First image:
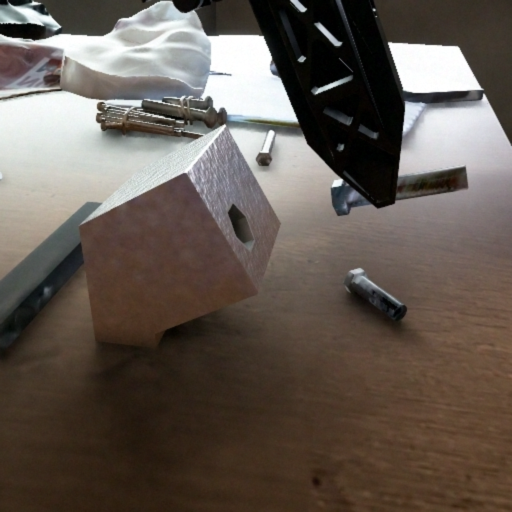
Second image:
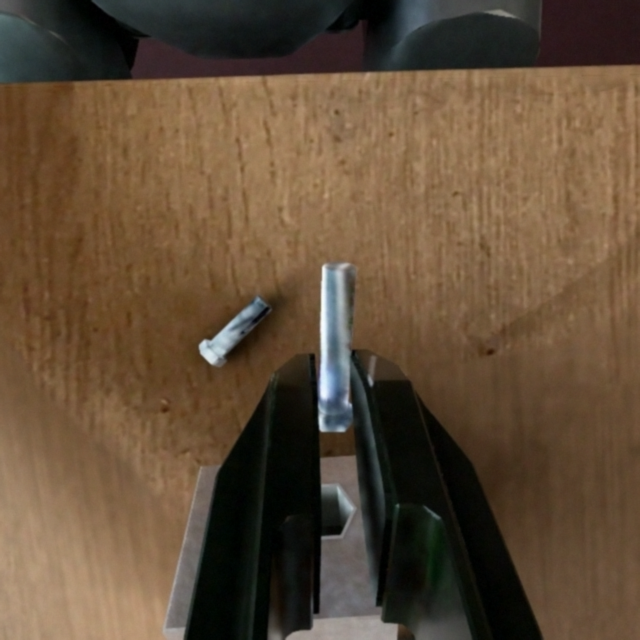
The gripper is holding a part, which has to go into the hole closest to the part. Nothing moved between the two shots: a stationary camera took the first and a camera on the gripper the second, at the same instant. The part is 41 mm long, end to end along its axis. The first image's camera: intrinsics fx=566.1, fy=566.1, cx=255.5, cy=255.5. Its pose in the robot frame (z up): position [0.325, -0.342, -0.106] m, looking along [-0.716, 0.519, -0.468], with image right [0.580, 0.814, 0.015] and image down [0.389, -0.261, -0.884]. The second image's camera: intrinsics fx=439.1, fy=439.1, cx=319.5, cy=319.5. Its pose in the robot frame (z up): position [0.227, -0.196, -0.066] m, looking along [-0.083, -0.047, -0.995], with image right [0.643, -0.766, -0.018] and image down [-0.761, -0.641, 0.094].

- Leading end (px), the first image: (334, 198)
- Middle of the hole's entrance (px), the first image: (241, 226)
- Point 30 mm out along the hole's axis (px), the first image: (317, 192)
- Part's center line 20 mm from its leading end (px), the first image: (397, 188)
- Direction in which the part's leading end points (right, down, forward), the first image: [-0.92, 0.12, 0.38]
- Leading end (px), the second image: (332, 420)
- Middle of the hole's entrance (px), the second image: (324, 510)
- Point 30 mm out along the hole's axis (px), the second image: (316, 444)
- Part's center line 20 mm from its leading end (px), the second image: (335, 350)
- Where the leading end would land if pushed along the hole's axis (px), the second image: (339, 500)
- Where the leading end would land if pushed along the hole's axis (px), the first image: (242, 238)
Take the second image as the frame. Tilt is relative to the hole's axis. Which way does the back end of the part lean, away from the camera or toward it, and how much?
Away from the camera, 12 degrees.
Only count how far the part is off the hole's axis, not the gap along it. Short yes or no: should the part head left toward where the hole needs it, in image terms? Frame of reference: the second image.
Yes
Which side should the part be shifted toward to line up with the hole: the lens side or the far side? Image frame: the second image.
the lens side
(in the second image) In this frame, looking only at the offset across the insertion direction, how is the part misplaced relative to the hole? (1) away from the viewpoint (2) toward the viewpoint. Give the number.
1
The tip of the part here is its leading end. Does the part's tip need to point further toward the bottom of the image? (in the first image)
Yes
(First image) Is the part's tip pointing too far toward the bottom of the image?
No
